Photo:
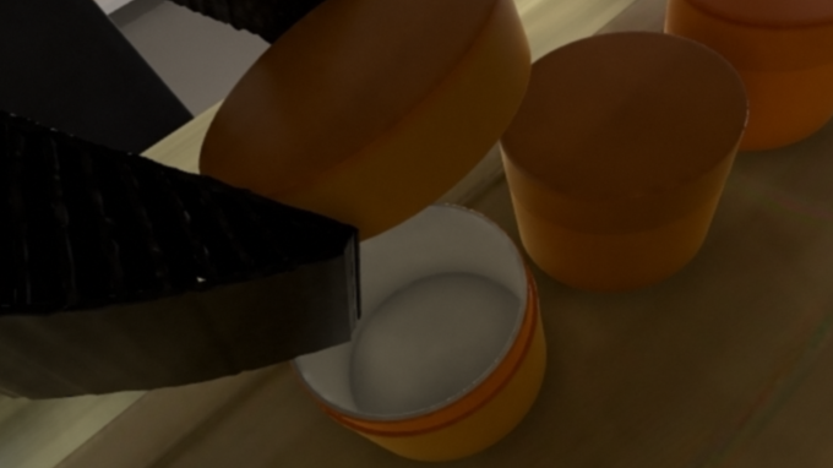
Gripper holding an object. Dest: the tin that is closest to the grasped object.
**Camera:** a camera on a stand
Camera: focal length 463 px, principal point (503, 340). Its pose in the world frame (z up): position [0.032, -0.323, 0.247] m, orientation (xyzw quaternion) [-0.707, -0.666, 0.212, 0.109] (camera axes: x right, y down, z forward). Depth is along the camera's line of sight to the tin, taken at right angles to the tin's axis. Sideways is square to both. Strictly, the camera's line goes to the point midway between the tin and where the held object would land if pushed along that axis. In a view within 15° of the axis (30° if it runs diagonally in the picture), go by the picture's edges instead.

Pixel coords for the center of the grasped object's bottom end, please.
(381, 123)
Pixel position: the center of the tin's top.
(403, 298)
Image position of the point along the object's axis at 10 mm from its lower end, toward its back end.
(340, 65)
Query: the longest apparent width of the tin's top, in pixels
260 px
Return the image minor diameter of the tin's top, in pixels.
208 px
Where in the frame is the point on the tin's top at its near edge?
(456, 404)
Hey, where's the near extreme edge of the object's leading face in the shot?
(430, 206)
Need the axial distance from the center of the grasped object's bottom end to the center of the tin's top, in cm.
2.56 cm
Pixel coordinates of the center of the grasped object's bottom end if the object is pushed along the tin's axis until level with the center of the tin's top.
(428, 226)
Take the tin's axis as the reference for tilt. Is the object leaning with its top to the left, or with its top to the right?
Top to the left
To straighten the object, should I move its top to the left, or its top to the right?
Top to the right
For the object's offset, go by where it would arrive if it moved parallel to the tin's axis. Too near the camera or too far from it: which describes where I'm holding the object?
Too far from it.
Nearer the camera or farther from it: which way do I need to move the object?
Nearer the camera.
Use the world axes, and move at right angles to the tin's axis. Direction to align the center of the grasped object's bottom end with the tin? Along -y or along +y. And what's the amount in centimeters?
-y, 0.43 cm
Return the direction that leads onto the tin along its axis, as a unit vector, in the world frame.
[0.00, 0.00, -1.00]
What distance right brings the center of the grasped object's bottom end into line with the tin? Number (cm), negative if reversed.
-1.15
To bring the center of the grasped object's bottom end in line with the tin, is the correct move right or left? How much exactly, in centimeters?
left, 1.15 cm
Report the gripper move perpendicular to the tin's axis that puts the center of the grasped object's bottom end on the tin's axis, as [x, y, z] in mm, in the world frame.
[17.4, -4.3, 0.0]
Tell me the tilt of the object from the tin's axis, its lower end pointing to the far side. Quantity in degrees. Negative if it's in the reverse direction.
-10
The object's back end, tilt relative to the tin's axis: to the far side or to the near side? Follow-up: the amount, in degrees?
far side, 10°
